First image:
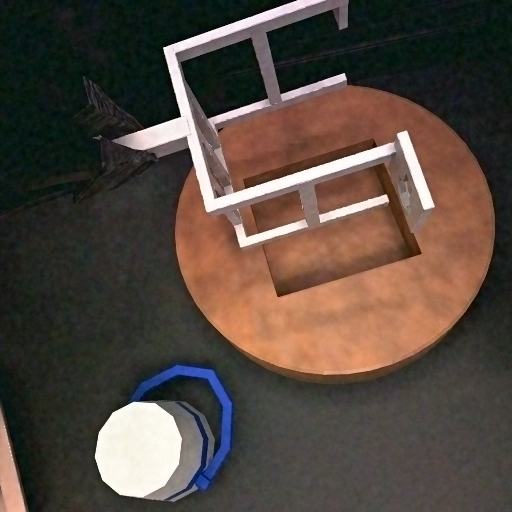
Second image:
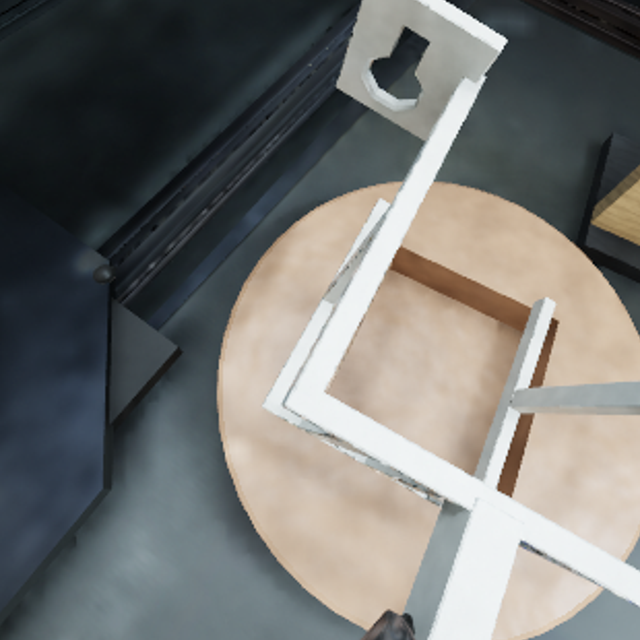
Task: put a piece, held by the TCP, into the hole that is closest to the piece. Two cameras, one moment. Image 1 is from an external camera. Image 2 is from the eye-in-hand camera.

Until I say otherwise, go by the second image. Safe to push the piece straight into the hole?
No. Swing the piece's tail end 7.6 degrees left and 6.8 degrees up in the image, pivoting on its leading end. Shift the piece 18.9 mm right and 3.2 mm up in the image. Then slide it straight in.
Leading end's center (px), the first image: (294, 163)
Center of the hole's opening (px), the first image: (327, 214)
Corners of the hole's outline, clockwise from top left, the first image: (242, 179), (373, 138), (422, 254), (277, 297)
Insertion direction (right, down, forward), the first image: [0.15, 0.35, 0.92]
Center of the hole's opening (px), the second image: (446, 365)
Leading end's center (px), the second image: (418, 351)
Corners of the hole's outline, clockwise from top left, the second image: (398, 245), (559, 321), (506, 517), (314, 417)
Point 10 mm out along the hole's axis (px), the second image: (454, 359)
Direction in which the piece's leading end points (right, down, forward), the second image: [-0.25, 0.33, 0.91]
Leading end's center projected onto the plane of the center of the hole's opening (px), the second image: (398, 372)
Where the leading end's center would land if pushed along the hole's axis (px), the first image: (299, 195)

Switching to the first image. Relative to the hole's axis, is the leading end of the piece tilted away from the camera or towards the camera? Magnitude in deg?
Away, 10.2 degrees

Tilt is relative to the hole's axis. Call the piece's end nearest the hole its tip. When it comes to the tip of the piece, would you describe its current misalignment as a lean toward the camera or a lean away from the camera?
Away
